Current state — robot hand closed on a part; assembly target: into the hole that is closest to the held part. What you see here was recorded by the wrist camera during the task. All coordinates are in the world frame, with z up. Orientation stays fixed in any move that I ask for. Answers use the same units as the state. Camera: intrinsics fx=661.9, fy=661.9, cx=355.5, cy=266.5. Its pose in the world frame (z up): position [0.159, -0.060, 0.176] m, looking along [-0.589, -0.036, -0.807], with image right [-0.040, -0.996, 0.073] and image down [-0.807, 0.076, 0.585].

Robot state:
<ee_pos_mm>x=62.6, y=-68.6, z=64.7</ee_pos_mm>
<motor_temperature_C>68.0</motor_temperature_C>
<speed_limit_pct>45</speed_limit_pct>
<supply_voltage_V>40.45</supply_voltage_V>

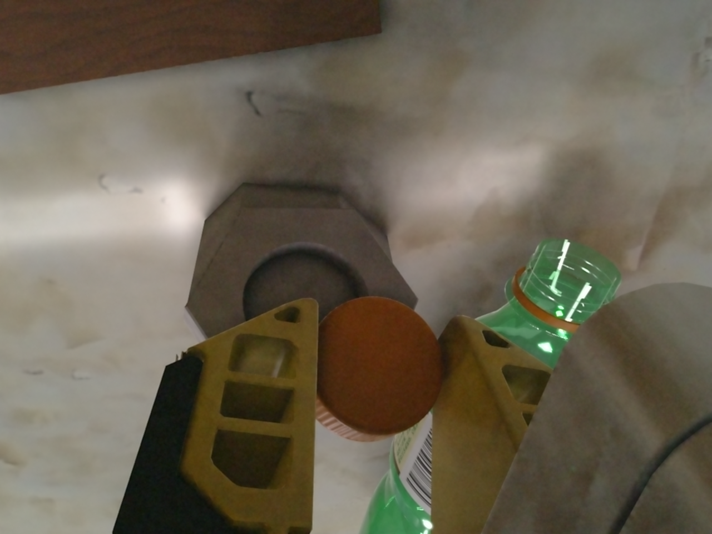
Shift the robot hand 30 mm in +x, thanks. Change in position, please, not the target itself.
x=30.0, y=0.0, z=0.0
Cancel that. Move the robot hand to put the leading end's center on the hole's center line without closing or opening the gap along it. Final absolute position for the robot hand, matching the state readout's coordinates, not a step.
x=75.9, y=-59.1, z=50.4
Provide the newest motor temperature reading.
68.0 C
